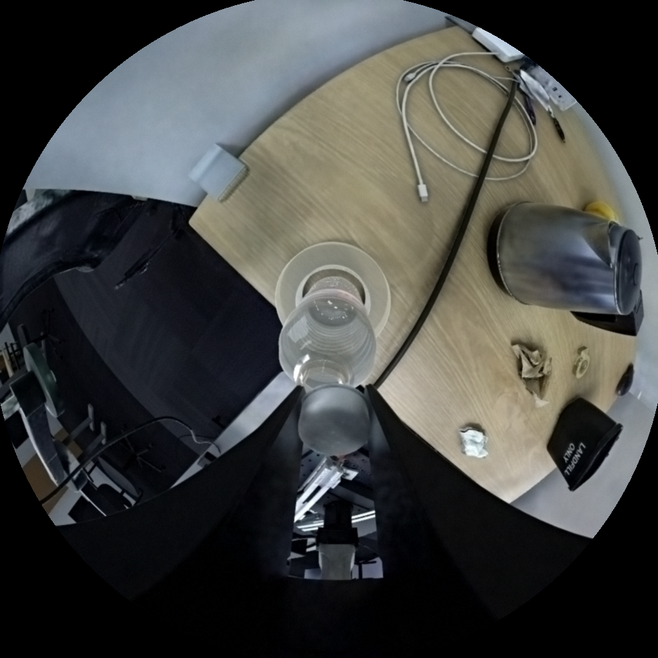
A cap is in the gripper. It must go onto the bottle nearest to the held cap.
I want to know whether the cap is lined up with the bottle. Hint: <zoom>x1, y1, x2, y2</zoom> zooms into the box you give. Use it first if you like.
<zoom>260, 330, 390, 460</zoom>
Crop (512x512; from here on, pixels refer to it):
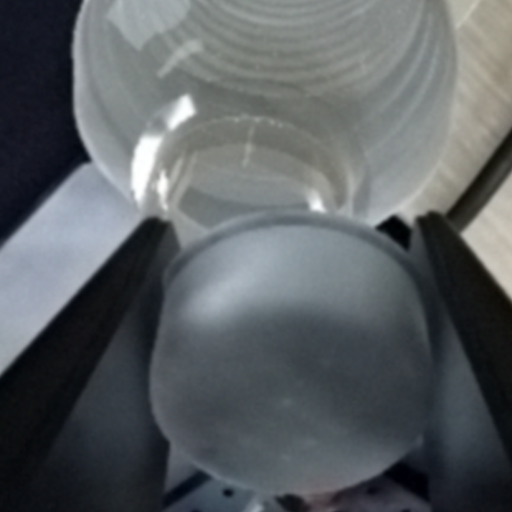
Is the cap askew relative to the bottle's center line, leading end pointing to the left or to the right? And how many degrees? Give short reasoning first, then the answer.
Leading end at (294, 326)
10 mm back along its center line: (291, 392)
If it were straight, that would be at (290, 393)
The difference has a component of 0.7 px to the right
At about 10.81 px/mm, that's 0.7 / 10.81 = 0.1 mm
Its rear end leans asin(0.1 / 10) = 1° that way, so its leading end points to the left
=> 1° left
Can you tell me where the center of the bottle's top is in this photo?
(244, 241)
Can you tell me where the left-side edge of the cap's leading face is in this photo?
(152, 312)
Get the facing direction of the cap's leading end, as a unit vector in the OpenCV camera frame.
[0.04, -0.31, 0.95]
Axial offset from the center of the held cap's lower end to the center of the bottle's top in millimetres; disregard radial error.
14.8 mm
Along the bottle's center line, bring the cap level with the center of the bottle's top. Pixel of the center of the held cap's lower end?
(297, 244)
